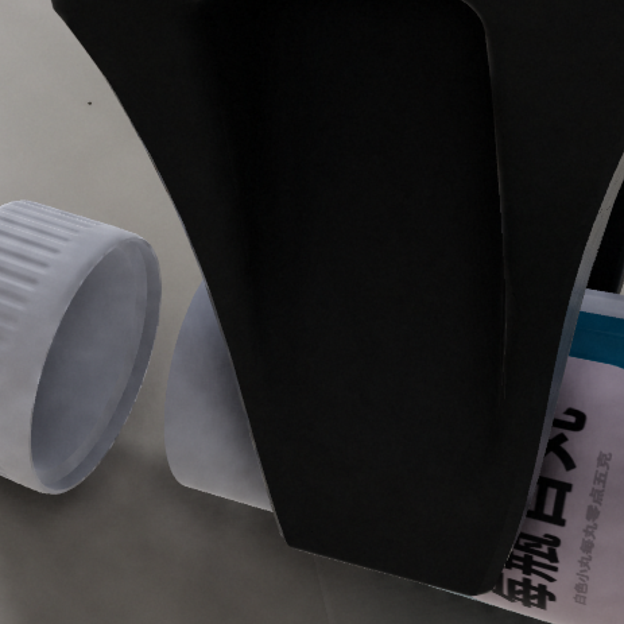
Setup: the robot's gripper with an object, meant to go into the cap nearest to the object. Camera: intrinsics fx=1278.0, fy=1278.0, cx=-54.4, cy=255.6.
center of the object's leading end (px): (216, 369)
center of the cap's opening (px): (99, 366)
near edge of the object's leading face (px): (173, 352)
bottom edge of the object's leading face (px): (187, 486)
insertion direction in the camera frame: [-0.82, -0.29, 0.50]
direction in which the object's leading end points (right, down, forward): [-0.82, -0.18, 0.54]
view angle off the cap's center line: 68°
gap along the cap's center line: 13 mm
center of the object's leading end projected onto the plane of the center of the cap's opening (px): (124, 336)
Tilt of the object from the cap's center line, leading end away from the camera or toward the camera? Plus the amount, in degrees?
4° away
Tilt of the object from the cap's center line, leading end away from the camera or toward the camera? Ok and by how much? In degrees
4° away
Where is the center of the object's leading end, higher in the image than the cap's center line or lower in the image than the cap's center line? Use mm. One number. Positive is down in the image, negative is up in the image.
-5
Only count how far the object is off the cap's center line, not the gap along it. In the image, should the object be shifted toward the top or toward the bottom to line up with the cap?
Toward the bottom
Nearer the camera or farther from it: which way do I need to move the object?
Nearer the camera.
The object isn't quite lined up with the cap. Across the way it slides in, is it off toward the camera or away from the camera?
away
